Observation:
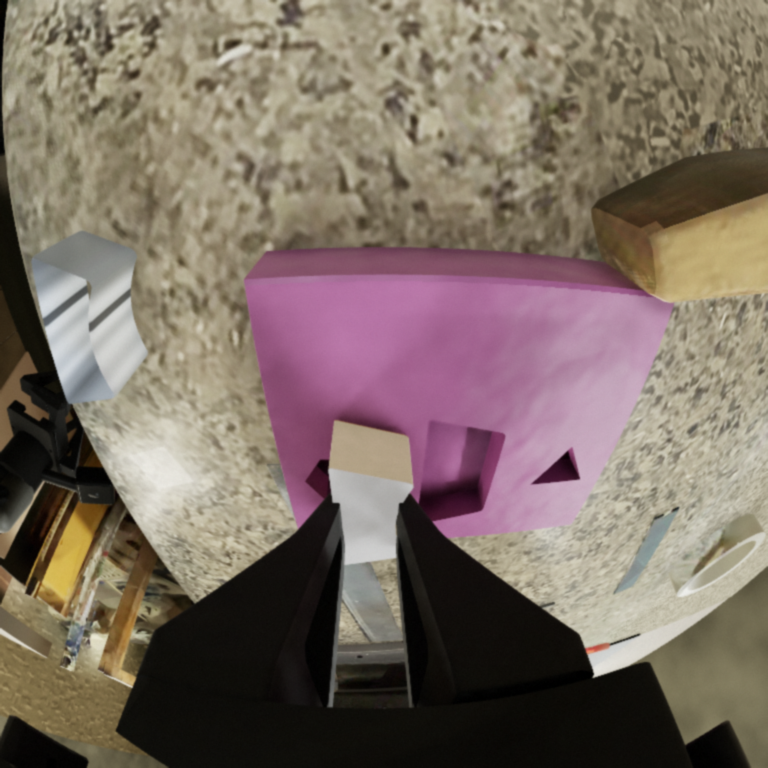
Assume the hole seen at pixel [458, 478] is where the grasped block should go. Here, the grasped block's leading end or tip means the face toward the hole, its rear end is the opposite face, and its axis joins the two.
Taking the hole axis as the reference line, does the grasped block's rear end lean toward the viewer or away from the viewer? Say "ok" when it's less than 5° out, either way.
ok
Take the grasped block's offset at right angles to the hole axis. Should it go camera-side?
No.
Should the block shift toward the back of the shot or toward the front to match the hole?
Toward the back
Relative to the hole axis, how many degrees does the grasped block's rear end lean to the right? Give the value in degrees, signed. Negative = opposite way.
-1
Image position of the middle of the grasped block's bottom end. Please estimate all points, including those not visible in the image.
[372, 478]
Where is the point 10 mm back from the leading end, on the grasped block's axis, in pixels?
[372, 503]
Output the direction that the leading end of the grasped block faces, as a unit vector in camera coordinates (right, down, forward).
[-0.02, -0.58, 0.82]
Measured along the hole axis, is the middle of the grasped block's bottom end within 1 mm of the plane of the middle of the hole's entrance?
yes
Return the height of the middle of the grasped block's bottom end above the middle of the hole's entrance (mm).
1.0
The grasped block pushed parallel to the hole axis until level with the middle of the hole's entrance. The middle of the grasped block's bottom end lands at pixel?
[372, 475]
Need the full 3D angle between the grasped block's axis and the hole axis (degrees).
1
